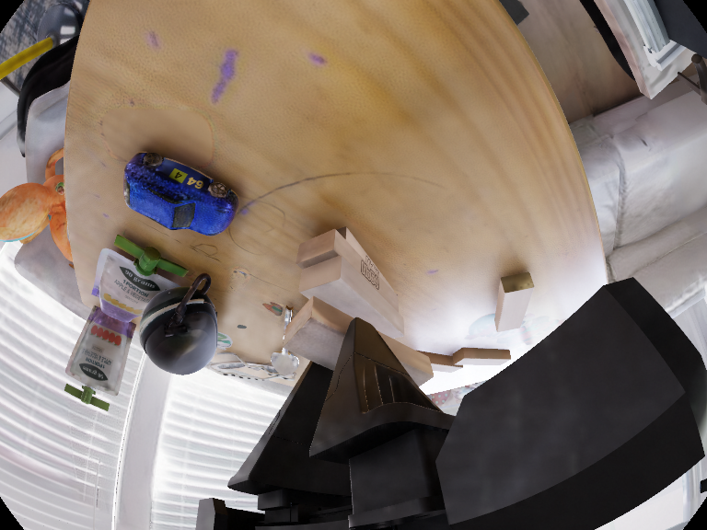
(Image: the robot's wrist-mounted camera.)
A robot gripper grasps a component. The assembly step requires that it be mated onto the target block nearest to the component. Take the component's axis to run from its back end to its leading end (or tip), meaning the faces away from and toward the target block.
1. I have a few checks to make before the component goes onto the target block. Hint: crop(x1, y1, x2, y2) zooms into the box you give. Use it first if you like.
crop(230, 190, 450, 410)
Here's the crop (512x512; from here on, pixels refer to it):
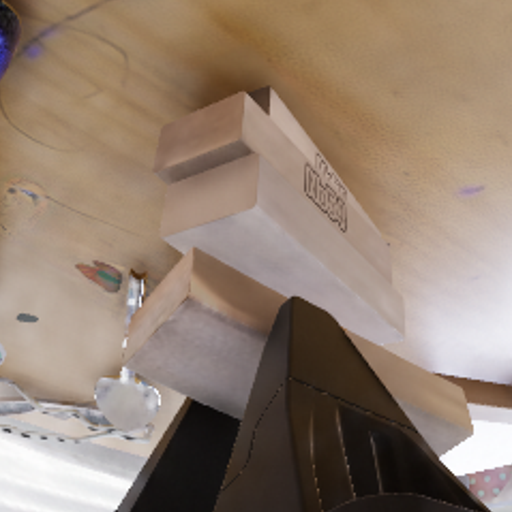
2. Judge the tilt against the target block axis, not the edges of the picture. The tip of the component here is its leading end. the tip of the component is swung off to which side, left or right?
left
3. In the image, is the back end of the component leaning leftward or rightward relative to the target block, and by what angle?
Rightward, 4.2°
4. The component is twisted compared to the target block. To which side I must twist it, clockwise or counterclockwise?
Clockwise
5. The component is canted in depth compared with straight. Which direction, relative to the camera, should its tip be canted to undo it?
Toward the camera
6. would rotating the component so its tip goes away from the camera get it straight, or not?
no
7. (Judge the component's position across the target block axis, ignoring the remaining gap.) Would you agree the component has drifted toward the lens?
Yes
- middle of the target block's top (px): (298,297)
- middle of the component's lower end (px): (308,357)
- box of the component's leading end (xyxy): [130, 243, 462, 437]
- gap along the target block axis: 19.3 mm
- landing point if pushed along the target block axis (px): (310,281)
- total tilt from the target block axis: 20.4°
